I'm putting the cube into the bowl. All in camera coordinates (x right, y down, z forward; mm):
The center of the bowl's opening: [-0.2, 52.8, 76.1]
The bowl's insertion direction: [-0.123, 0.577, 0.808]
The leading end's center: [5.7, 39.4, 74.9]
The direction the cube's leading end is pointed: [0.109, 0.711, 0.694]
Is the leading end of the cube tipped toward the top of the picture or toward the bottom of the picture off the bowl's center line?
down
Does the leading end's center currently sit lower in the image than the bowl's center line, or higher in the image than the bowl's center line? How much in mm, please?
higher, 10.3 mm
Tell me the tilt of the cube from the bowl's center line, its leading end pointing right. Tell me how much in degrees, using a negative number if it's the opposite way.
13
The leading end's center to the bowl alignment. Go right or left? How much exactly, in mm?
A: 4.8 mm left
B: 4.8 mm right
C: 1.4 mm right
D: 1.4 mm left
A
